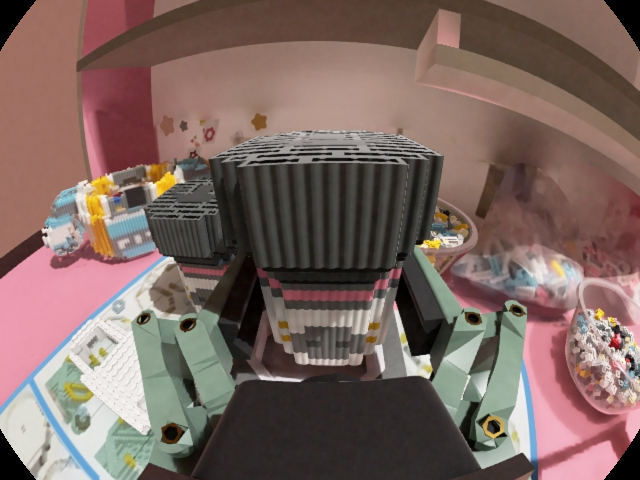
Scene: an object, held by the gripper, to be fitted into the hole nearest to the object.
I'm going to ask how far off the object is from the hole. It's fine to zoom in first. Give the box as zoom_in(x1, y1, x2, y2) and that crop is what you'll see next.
zoom_in(120, 50, 500, 430)
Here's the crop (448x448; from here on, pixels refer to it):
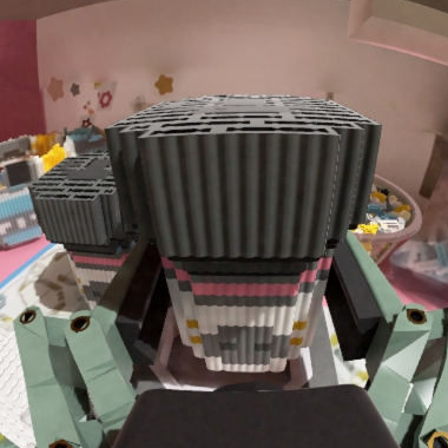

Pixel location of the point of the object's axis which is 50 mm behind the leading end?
[246, 243]

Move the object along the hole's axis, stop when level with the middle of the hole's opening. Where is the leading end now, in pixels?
[246, 335]

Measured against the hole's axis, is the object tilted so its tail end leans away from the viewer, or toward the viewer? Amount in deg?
Away, 0.9 degrees

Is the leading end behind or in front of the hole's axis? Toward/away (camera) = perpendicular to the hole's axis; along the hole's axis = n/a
Behind

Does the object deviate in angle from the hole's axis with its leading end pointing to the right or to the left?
Right

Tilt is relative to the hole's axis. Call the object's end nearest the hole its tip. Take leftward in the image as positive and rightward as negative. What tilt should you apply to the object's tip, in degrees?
5.7°

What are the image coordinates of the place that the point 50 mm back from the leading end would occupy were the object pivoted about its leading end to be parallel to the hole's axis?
[259, 245]

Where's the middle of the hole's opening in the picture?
[231, 344]

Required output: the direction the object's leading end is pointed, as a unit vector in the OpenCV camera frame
[0.03, 0.87, 0.49]

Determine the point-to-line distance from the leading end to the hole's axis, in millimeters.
9.7 mm
